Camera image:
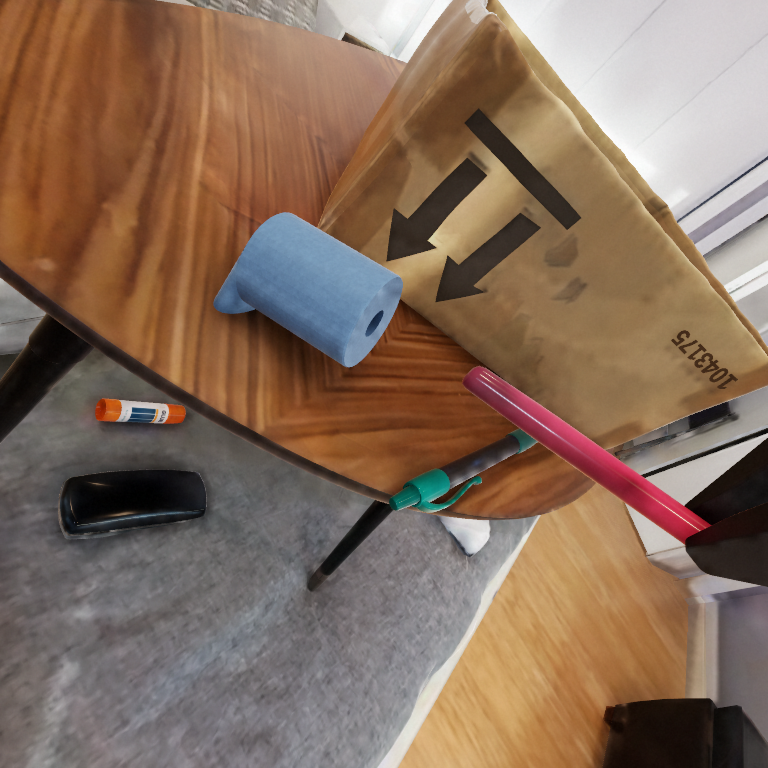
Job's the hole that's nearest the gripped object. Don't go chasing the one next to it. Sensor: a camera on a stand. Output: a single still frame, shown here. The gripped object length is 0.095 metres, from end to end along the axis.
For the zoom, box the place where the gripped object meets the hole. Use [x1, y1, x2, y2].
[320, 240, 600, 520]
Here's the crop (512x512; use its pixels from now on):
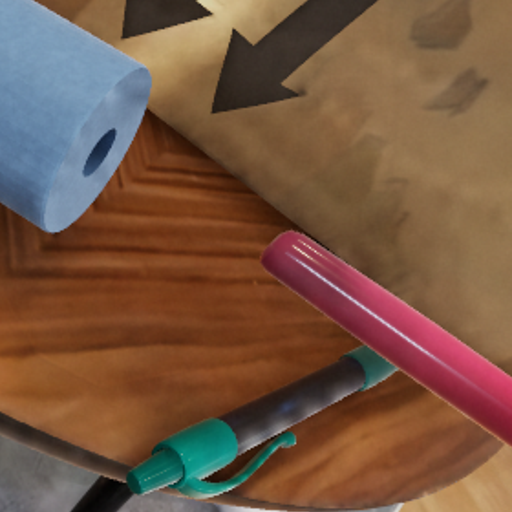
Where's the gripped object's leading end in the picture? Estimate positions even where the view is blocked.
[268, 243]
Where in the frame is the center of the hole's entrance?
[99, 152]
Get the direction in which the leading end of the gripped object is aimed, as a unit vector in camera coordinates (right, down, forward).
[-0.80, -0.59, 0.12]
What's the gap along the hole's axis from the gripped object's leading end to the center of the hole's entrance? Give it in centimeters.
3.47 cm
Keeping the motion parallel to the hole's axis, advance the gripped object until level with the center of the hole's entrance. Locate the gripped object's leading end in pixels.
[103, 142]
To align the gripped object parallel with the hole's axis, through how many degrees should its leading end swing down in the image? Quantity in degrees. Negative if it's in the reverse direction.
+4
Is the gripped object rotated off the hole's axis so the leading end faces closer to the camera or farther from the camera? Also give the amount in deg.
closer, 3°
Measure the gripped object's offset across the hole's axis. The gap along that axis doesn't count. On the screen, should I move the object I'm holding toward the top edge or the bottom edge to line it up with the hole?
bottom
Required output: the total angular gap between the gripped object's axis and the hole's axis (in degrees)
5°
